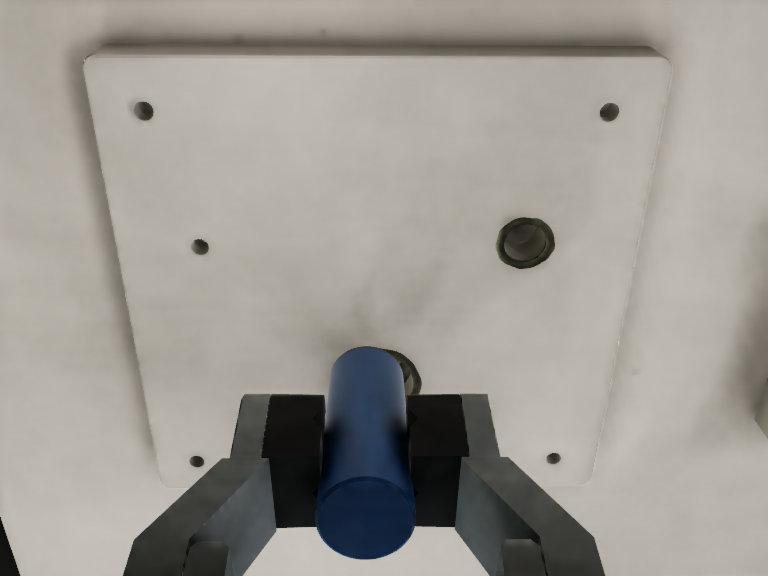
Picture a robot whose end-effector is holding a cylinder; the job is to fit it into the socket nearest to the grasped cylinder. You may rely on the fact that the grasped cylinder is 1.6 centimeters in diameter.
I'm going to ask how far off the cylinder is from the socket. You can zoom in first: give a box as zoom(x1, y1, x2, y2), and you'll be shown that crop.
zoom(180, 140, 610, 570)
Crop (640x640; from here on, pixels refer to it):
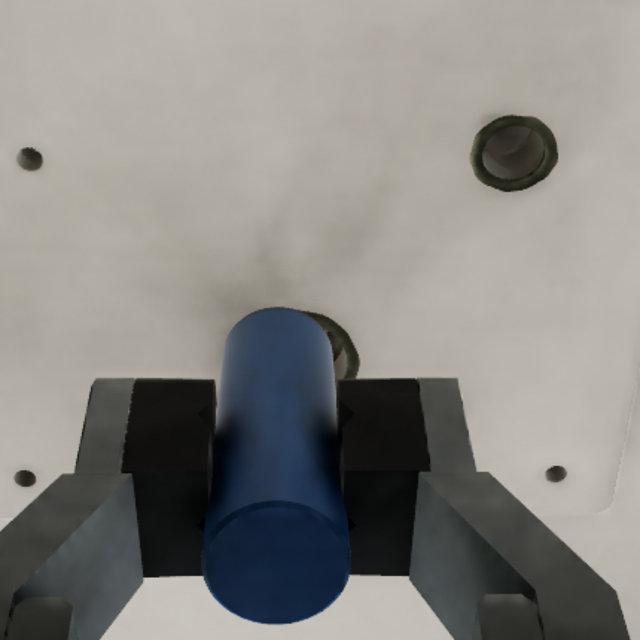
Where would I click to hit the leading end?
[277, 355]
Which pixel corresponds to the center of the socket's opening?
[291, 365]
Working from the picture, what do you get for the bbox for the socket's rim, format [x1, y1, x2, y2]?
[236, 320, 346, 409]
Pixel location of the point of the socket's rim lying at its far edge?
[291, 409]
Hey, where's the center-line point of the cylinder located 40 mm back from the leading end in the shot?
[277, 517]
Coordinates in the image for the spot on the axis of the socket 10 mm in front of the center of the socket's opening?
[292, 406]
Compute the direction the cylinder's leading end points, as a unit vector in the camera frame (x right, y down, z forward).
[-0.02, -0.35, 0.94]
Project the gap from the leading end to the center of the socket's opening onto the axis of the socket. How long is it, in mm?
11.0 mm
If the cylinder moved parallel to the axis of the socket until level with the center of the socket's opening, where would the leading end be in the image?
[277, 311]
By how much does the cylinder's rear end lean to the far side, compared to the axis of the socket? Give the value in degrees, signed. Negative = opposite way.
-10
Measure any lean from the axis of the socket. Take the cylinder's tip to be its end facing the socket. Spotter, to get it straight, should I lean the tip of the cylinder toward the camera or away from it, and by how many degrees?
Toward the camera, 10°
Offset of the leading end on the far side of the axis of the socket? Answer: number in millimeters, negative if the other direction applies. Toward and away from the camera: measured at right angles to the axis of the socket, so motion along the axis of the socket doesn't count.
-10.5
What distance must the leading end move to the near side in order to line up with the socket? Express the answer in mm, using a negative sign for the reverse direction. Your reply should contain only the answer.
-10.5
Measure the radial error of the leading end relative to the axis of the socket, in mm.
10.7 mm
